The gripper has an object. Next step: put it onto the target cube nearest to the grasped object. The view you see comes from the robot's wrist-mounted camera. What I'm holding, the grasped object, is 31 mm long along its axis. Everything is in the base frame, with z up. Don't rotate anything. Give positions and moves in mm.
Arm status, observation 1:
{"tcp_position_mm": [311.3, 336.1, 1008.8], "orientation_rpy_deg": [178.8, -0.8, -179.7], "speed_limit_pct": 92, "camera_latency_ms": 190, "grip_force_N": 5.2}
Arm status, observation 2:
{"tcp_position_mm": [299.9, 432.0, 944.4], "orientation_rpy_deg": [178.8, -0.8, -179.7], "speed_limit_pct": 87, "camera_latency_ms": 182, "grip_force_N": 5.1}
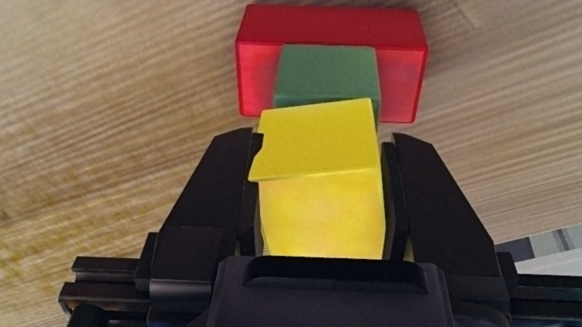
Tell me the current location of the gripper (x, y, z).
[299.9, 432.0, 944.4]
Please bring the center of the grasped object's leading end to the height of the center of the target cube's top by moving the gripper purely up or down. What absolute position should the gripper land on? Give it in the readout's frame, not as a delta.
[299.9, 432.0, 940.2]
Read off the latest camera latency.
182 ms
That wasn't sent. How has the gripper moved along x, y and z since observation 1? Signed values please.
[-11.4, 95.9, -64.4]
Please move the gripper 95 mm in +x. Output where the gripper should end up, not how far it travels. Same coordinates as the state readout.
[394.9, 432.0, 944.4]
